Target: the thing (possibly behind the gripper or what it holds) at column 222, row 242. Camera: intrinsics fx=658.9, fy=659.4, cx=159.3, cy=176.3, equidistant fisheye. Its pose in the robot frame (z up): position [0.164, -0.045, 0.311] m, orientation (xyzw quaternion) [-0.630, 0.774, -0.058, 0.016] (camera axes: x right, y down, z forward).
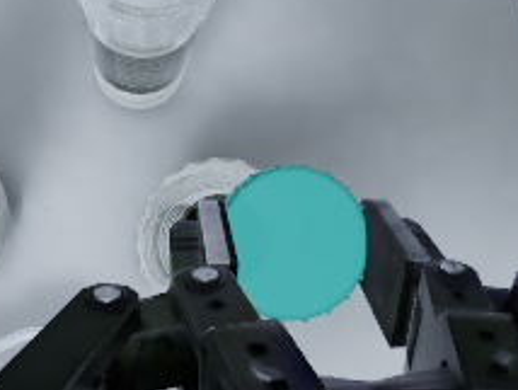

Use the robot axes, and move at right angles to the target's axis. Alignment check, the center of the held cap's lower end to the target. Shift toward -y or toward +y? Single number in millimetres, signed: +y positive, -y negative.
15.6
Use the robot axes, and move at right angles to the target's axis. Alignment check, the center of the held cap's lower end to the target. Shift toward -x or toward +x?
+x
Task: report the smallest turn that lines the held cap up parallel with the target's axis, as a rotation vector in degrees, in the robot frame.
[4, 0, 0]
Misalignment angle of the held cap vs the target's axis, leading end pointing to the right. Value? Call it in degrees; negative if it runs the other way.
4
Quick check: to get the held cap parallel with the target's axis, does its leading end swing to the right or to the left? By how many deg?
left, 4°
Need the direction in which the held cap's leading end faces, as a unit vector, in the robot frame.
[0.01, -0.07, -1.00]
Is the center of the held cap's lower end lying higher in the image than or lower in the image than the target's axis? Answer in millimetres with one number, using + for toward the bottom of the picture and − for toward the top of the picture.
0.6
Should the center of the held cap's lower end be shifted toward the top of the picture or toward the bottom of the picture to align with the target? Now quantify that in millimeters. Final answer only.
up, 0.6 mm
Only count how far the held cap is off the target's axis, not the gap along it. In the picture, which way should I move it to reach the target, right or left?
left
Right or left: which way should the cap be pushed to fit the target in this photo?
It should be pushed to the left.
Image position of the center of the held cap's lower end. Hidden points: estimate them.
[288, 243]
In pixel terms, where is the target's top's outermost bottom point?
[222, 328]
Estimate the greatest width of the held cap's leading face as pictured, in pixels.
154 px
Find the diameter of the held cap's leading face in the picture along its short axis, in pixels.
148 px
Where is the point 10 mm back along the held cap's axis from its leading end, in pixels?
[295, 243]
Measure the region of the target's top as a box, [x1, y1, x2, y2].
[136, 157, 304, 327]
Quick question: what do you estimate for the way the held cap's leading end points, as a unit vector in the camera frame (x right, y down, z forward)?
[0.02, 0.09, 1.00]
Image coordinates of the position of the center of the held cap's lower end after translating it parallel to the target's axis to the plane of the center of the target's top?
[279, 243]
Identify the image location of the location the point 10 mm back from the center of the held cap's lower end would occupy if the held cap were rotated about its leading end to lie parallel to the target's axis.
[297, 242]
